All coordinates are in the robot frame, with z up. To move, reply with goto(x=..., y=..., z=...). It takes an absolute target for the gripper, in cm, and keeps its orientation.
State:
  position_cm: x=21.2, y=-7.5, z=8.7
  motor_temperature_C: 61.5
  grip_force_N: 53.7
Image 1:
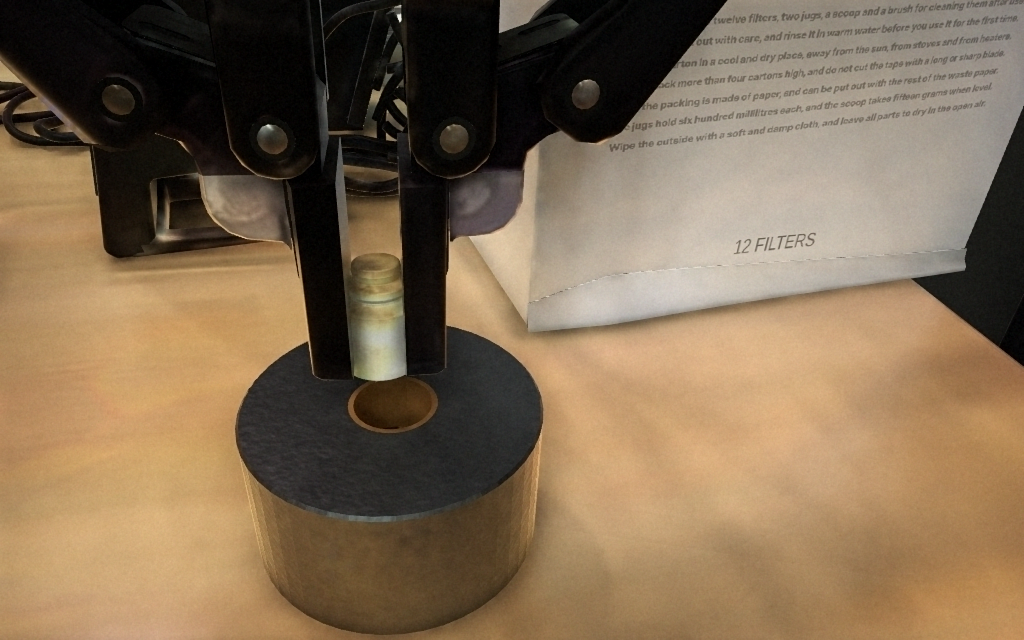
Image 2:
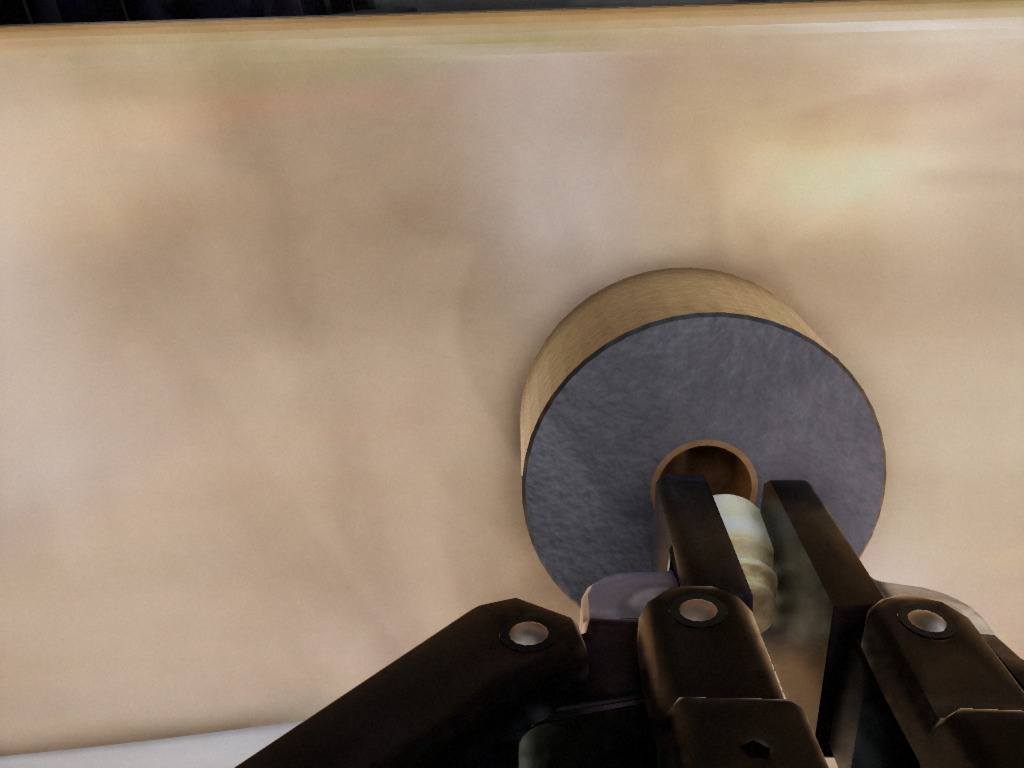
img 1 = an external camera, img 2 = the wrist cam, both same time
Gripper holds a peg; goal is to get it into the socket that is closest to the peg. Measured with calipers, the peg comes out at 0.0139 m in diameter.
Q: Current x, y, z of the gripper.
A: x=21.2, y=-7.5, z=8.7

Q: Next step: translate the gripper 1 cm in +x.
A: goto(x=22.2, y=-7.5, z=8.7)

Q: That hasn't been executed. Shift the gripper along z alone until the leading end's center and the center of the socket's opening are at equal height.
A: goto(x=21.2, y=-7.5, z=8.0)

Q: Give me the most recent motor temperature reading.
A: 61.5 C
